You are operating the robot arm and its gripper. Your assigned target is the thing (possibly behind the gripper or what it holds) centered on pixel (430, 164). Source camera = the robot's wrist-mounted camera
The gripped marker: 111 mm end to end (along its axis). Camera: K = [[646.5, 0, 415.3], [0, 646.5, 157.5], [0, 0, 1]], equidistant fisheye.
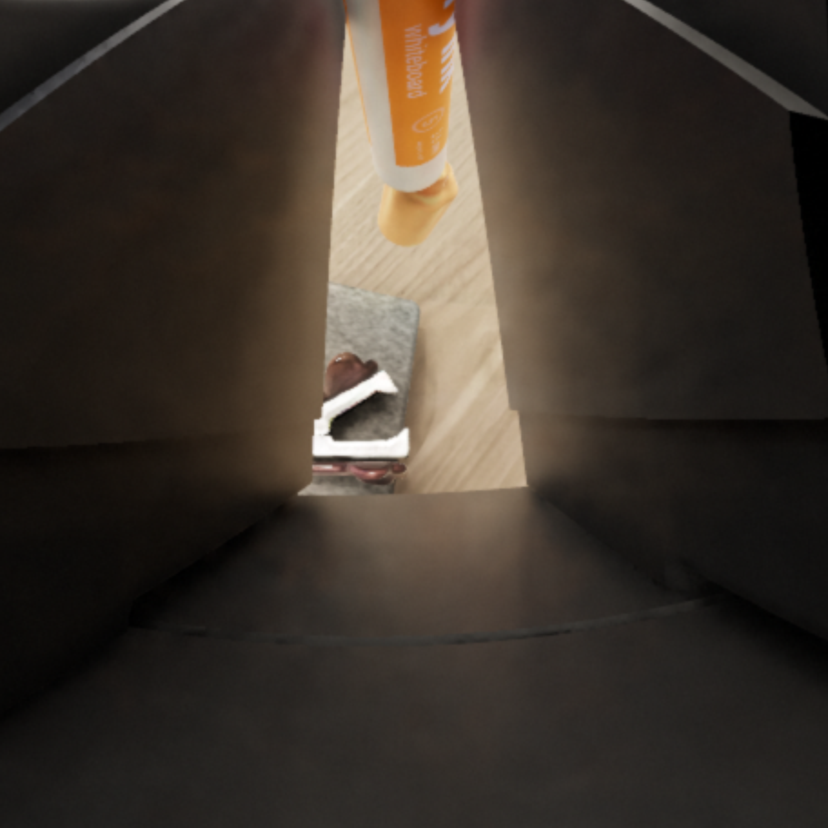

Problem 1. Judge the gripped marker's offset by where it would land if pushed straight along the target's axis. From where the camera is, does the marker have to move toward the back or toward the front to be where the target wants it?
back
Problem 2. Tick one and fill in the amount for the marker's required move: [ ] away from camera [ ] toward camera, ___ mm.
Away from camera, 6.0 mm
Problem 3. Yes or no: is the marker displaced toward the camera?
Yes
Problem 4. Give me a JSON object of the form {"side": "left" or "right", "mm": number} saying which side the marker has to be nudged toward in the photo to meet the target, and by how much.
{"side": "right", "mm": 5.3}
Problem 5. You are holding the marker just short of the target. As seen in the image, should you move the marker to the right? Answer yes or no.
Yes
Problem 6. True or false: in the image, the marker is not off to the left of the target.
False
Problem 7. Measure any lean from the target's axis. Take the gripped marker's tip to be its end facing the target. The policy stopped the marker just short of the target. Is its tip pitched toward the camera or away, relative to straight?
Its tip is pitched away from the camera.
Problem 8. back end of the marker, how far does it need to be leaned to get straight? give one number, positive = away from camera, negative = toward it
+20°
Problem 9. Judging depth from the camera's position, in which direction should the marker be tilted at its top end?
Away from the camera's position
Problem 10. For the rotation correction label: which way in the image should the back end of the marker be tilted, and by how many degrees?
Right, 9°
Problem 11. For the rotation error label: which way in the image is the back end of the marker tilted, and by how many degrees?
Left, 9°
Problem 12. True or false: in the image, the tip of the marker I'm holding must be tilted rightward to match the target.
False
